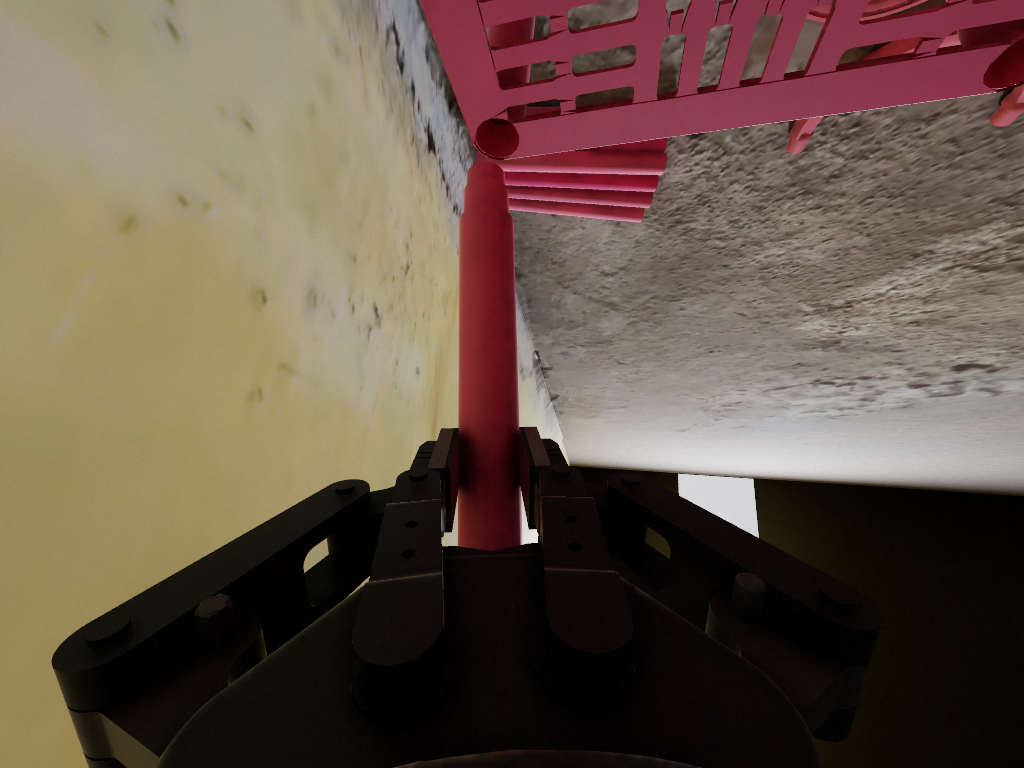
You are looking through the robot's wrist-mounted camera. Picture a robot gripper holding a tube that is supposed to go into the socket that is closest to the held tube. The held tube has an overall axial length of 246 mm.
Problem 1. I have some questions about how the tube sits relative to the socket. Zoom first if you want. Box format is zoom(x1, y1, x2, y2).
zoom(340, 100, 570, 330)
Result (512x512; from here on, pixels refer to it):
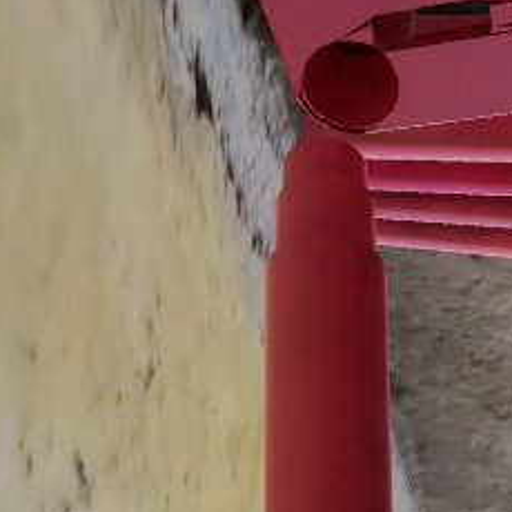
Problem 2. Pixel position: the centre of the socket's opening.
x=350, y=85
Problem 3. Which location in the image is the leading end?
x=324, y=170
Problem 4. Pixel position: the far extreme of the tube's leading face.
x=321, y=199
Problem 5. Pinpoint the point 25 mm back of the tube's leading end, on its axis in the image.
x=326, y=275
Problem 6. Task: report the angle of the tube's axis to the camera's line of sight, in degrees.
49.8
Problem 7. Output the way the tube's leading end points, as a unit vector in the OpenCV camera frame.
[-0.02, -0.98, 0.22]
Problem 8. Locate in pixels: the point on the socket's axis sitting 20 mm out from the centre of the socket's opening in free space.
x=341, y=158
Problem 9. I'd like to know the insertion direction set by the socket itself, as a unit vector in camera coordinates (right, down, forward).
[0.09, -0.95, 0.30]
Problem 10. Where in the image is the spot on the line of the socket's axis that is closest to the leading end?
x=340, y=171
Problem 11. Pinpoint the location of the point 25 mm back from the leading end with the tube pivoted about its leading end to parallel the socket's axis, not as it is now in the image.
x=311, y=268
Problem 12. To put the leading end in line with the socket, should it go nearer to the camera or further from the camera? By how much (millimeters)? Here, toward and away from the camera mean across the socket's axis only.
0.6 mm nearer
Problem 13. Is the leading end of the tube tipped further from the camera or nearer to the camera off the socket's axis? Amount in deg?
3.8° nearer
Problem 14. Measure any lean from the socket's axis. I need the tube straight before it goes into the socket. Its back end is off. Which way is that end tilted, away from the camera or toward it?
Away from the camera.
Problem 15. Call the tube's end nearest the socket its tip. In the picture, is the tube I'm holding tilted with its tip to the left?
Yes
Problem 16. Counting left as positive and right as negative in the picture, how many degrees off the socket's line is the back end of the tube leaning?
-7.0°
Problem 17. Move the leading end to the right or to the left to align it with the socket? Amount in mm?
3.2 mm right
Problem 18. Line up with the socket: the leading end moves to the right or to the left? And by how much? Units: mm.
3.2 mm right
